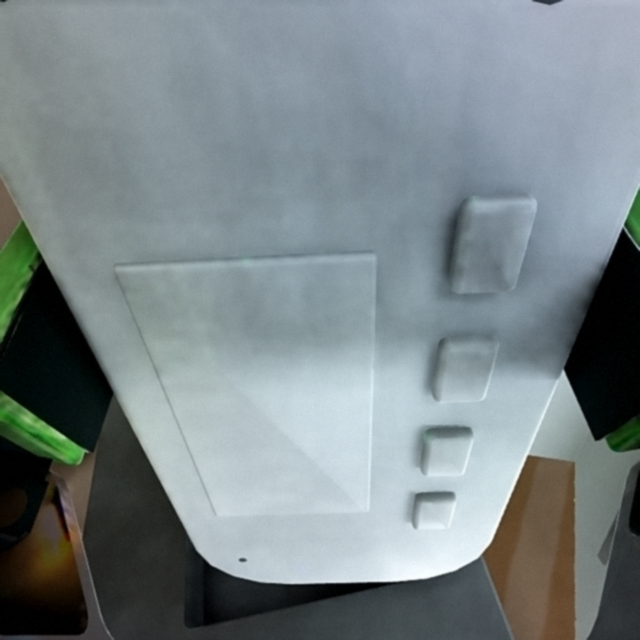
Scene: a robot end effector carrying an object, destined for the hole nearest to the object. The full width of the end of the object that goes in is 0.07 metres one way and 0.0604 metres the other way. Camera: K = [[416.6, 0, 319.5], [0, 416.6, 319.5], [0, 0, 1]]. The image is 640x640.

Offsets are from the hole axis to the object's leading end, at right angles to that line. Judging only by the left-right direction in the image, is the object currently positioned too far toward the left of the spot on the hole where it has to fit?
No

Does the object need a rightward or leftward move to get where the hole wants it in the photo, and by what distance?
Leftward, 15.8 mm

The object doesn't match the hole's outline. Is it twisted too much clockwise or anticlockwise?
clockwise

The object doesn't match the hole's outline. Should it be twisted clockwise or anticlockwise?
anticlockwise

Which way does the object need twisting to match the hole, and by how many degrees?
Counterclockwise, 10°

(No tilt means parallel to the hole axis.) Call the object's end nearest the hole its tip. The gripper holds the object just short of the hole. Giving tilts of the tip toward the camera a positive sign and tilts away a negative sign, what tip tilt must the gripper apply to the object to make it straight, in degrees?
-13°

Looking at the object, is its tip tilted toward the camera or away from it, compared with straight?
toward

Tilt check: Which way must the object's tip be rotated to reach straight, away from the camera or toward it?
The tip must be rotated 13° away from the camera.
